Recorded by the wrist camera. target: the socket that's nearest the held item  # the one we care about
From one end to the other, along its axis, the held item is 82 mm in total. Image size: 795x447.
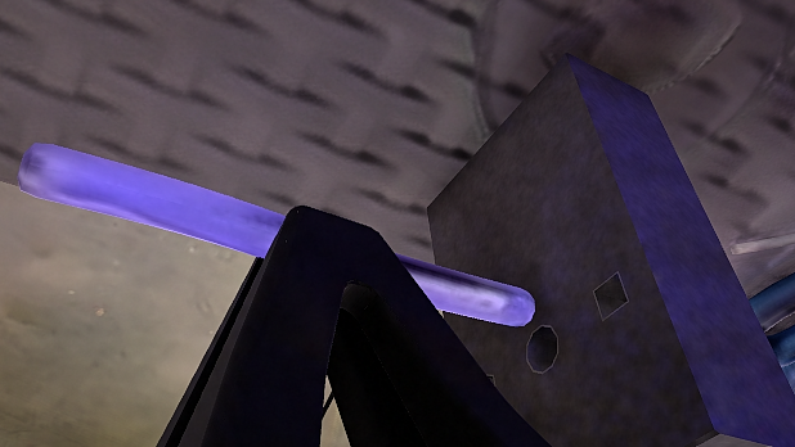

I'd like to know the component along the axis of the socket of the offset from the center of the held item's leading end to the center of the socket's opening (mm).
6 mm
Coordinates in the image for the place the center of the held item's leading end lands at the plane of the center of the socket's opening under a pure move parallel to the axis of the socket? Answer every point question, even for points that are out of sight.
(552, 318)
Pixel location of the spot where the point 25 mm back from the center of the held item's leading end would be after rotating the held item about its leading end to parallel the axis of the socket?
(405, 273)
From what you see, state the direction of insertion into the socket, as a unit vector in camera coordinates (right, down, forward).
[0.85, 0.29, 0.45]
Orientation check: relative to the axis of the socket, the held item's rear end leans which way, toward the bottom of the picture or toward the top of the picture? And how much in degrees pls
down, 1°
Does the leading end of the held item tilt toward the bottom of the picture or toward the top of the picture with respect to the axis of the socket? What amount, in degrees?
up, 1°
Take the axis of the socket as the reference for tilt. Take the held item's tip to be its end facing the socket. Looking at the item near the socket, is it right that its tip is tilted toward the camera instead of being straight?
No
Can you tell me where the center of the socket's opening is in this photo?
(542, 348)
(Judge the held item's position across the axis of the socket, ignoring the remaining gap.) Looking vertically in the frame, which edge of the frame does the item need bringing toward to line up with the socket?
The bottom edge
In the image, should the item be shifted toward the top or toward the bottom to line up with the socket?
Toward the bottom
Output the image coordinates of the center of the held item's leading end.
(526, 310)
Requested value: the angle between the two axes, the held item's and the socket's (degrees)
4°
